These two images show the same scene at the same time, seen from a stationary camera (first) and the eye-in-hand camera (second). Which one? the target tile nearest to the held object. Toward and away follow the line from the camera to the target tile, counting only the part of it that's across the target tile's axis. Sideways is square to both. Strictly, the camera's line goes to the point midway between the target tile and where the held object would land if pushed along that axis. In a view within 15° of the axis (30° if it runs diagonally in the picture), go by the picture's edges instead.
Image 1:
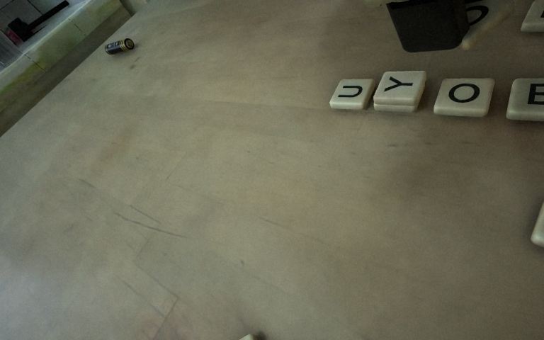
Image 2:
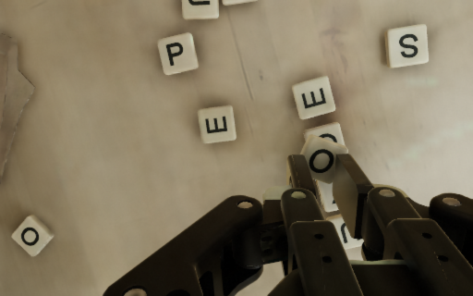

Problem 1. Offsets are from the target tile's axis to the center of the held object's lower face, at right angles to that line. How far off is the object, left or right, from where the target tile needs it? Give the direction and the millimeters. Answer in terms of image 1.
1 mm left
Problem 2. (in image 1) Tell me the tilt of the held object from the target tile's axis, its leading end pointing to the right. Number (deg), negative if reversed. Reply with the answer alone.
16.0
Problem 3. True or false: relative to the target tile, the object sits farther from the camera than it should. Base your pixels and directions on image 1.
True
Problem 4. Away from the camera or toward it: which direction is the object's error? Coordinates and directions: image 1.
Away from the camera.
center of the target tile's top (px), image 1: [463, 92]
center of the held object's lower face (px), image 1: [469, 27]
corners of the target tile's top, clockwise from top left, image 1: [442, 77], [496, 76], [488, 110], [432, 107]
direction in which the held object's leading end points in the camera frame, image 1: [0.62, 0.54, 0.56]
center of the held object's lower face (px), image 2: [319, 157]
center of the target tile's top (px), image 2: [325, 144]
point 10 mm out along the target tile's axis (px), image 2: [328, 146]
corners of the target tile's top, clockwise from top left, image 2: [303, 131], [339, 121], [348, 156], [312, 165]
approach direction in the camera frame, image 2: [0.12, -0.14, 0.98]
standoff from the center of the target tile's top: 25 mm
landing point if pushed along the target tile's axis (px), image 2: [314, 150]
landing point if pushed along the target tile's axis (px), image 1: [462, 82]
